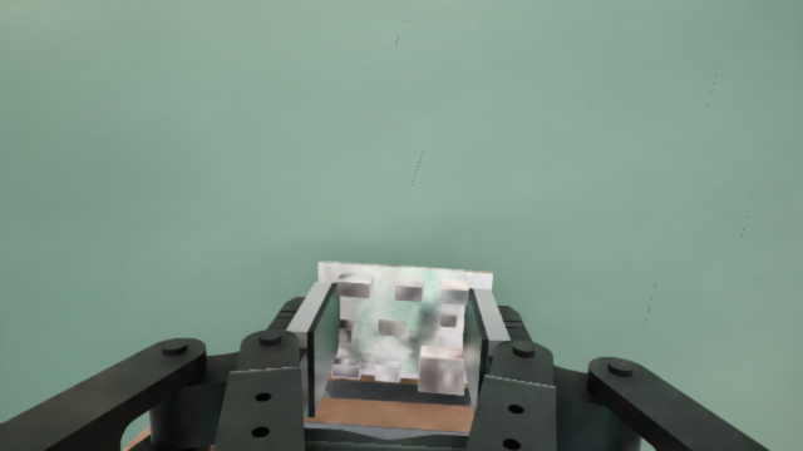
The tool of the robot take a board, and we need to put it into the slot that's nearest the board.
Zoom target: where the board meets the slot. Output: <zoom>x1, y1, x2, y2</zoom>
<zoom>290, 91, 650, 451</zoom>
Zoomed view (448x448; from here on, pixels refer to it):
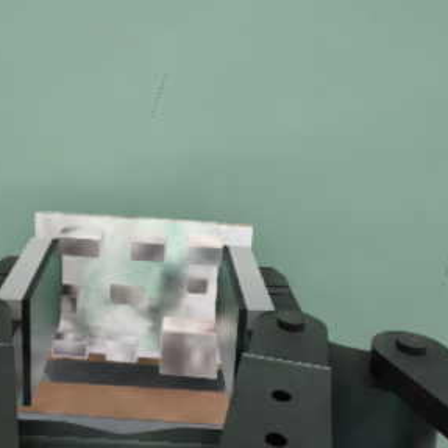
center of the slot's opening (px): (137, 375)
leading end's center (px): (136, 363)
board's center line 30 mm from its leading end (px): (140, 256)
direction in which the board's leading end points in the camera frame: [-0.03, 0.95, 0.32]
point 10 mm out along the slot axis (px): (137, 338)
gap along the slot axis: 4.3 mm
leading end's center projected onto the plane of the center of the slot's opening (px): (136, 379)

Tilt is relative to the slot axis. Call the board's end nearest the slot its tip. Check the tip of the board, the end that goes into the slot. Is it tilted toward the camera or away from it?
Away from it

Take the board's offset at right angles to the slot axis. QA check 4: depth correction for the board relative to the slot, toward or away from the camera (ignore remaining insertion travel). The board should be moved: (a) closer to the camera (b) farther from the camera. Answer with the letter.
b
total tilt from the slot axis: 10 degrees
